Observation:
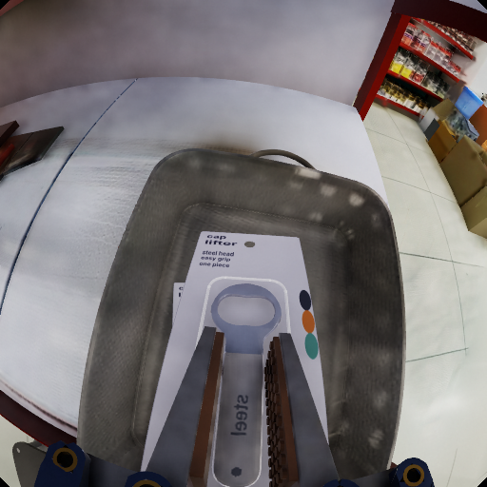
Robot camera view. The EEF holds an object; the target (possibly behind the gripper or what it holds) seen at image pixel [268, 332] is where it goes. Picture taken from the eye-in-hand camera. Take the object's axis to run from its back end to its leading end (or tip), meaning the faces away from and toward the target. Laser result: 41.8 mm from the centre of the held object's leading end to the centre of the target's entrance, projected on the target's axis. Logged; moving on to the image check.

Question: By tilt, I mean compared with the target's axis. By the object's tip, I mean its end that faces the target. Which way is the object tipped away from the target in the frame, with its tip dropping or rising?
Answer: dropping

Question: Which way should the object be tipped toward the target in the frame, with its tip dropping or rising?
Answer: rising

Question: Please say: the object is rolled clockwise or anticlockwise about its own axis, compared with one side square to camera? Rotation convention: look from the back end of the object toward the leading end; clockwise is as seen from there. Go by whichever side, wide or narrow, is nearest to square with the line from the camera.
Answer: anticlockwise

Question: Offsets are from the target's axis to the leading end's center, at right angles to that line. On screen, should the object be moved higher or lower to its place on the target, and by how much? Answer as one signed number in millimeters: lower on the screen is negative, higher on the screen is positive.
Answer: +6.5 mm

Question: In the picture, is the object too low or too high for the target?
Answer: It's too low in the picture.

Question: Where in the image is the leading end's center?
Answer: [244, 339]

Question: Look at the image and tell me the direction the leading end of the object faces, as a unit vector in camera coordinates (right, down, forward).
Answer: [-0.04, 0.78, 0.63]

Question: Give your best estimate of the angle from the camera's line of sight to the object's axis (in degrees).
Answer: 27

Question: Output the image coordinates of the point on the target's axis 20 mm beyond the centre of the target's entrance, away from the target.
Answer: [276, 329]

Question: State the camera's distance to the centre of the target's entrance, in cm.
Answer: 15.6 cm

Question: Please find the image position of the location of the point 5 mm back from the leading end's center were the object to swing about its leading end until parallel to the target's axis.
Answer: [245, 339]

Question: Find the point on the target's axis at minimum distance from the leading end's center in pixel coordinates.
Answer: [286, 325]

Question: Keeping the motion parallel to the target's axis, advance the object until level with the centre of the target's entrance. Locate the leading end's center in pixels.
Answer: [237, 342]
